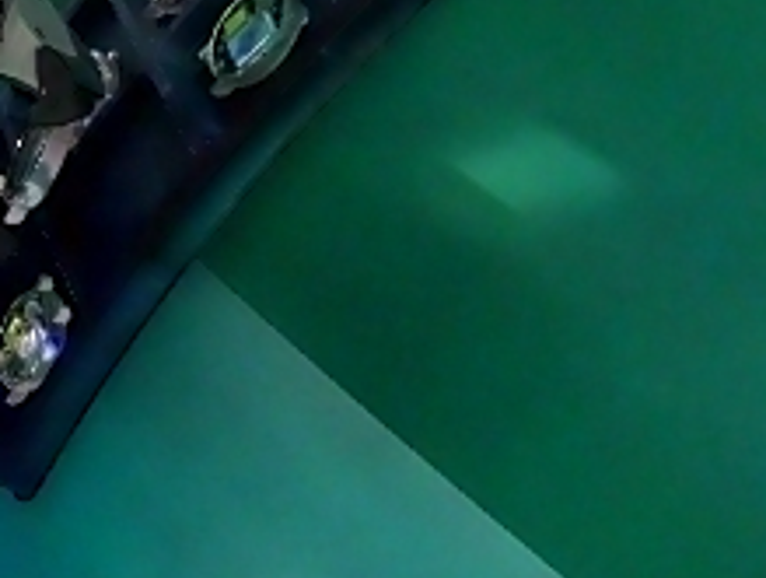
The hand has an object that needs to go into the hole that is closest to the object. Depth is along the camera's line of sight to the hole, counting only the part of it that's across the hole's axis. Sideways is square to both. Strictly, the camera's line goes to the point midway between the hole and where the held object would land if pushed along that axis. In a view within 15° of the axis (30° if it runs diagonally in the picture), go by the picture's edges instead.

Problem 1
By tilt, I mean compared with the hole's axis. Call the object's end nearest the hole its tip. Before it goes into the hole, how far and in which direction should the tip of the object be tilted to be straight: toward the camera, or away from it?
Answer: 16.7° away from the camera

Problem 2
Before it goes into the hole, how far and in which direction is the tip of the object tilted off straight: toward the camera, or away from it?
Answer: 16.7° toward the camera

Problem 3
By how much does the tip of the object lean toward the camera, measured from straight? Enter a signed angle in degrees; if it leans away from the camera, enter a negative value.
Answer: 16.7°
